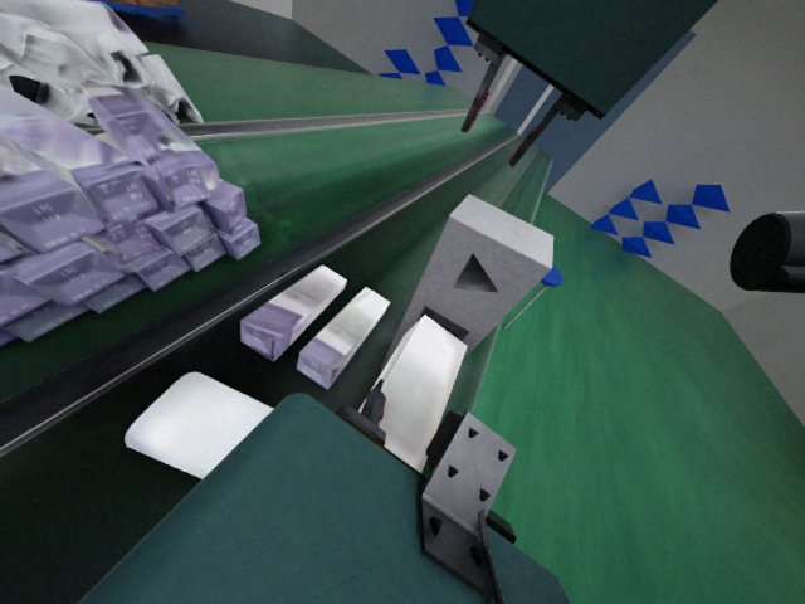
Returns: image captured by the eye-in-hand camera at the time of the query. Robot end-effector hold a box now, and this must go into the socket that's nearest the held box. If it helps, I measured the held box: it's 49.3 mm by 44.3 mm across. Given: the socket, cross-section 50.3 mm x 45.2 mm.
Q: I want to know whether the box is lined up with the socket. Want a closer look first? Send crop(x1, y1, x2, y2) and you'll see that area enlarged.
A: crop(280, 240, 510, 470)
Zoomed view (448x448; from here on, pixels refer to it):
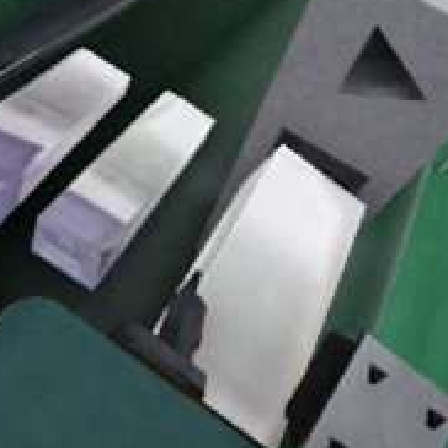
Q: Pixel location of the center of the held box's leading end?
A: (301, 193)
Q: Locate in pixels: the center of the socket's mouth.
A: (308, 176)
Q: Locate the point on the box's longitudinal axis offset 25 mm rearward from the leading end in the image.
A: (282, 231)
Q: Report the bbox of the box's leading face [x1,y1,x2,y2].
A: [244, 144, 366, 234]
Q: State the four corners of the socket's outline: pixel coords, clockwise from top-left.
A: (281, 126), (370, 178), (332, 222), (255, 175)
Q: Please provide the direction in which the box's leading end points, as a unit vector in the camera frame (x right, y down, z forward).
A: [0.45, -0.63, 0.63]
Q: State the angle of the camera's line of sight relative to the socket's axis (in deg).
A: 49
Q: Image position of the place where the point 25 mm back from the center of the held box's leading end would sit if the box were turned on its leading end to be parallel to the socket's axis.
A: (282, 229)
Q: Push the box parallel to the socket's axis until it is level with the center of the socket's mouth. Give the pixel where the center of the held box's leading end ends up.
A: (311, 173)
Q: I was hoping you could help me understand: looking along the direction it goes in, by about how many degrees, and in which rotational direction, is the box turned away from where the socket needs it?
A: 11° clockwise
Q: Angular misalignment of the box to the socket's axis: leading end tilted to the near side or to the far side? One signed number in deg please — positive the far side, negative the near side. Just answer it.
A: -4
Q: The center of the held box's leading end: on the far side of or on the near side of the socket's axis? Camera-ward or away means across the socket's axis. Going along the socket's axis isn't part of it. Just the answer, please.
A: near side
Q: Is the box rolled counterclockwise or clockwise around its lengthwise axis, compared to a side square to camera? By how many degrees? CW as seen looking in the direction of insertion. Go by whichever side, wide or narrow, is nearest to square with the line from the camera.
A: 16 degrees clockwise
